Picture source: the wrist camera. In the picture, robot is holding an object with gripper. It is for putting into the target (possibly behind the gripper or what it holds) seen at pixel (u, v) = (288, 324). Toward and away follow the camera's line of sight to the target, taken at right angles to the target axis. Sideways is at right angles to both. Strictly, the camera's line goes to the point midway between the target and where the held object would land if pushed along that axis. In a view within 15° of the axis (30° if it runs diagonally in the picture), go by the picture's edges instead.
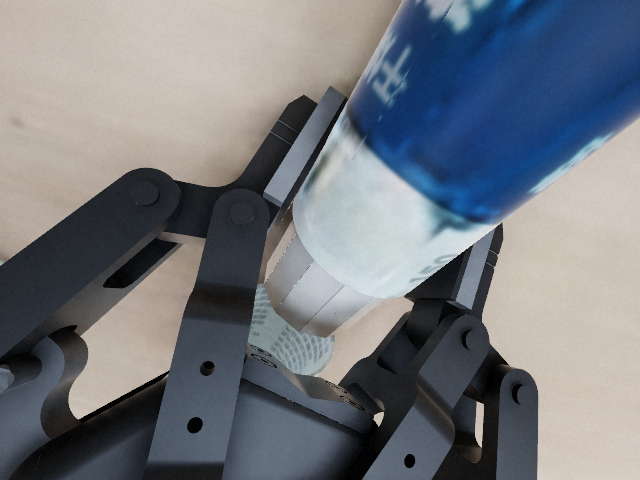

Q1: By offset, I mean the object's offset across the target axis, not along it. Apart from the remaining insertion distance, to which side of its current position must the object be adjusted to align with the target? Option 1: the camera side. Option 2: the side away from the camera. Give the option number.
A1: 1

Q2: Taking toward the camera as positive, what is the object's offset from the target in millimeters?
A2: -3.2 mm

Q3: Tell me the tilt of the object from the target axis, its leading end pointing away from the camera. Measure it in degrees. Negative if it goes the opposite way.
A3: 9

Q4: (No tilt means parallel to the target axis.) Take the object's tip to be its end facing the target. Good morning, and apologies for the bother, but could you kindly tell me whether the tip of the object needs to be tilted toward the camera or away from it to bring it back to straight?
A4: Toward

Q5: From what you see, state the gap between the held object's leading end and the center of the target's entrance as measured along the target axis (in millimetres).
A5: 22.6

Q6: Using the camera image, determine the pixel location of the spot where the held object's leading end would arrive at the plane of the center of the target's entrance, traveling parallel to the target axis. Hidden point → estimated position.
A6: (289, 319)

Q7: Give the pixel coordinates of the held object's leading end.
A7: (313, 287)

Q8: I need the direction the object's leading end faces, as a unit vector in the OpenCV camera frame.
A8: [-0.44, 0.61, 0.66]
